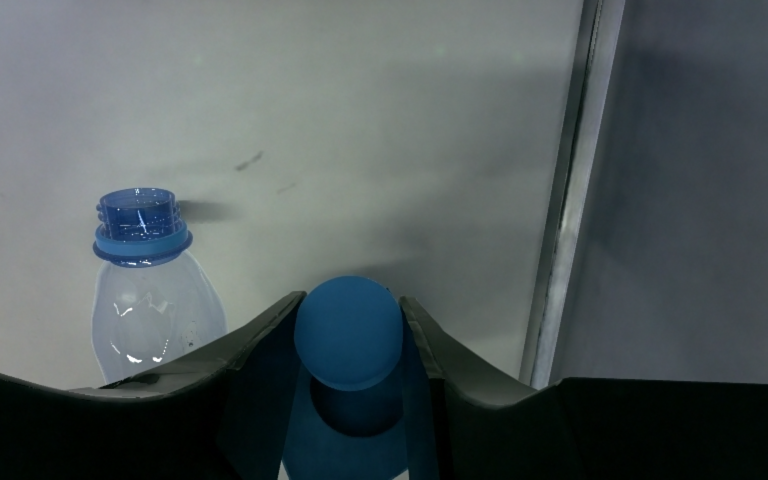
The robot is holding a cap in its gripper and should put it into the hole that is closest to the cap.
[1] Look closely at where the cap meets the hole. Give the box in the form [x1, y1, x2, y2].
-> [170, 200, 450, 480]
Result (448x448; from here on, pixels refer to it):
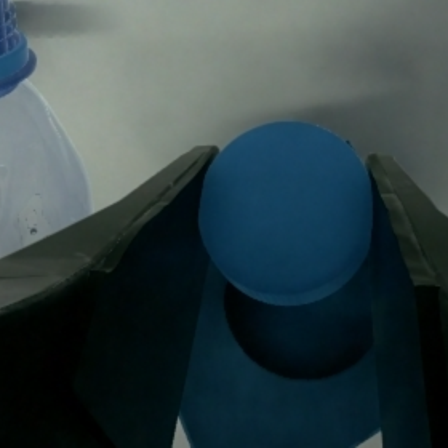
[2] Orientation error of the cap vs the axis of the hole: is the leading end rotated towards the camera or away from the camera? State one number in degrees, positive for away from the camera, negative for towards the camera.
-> 8.8
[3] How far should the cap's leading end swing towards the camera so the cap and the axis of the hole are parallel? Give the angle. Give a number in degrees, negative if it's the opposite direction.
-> 8.8
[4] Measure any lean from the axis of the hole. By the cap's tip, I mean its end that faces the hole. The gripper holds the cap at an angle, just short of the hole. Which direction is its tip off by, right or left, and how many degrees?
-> Right, 6.5 degrees
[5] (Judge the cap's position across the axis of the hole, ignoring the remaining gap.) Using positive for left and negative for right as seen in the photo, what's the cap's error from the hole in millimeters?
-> +6.4 mm
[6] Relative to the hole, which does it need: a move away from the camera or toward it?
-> toward
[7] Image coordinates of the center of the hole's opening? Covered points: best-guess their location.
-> (306, 290)
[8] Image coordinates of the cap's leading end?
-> (290, 218)
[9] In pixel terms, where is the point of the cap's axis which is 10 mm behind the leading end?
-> (286, 205)
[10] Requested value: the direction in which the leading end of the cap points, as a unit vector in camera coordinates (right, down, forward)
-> [0.02, 0.44, 0.90]
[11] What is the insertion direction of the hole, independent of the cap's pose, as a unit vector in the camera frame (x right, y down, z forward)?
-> [-0.12, 0.55, 0.83]
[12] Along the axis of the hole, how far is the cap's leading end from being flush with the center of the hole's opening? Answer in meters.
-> 0.0266 m
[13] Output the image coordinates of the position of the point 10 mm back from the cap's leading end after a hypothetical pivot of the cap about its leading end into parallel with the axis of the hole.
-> (294, 198)
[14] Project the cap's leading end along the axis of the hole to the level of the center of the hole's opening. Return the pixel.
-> (284, 261)
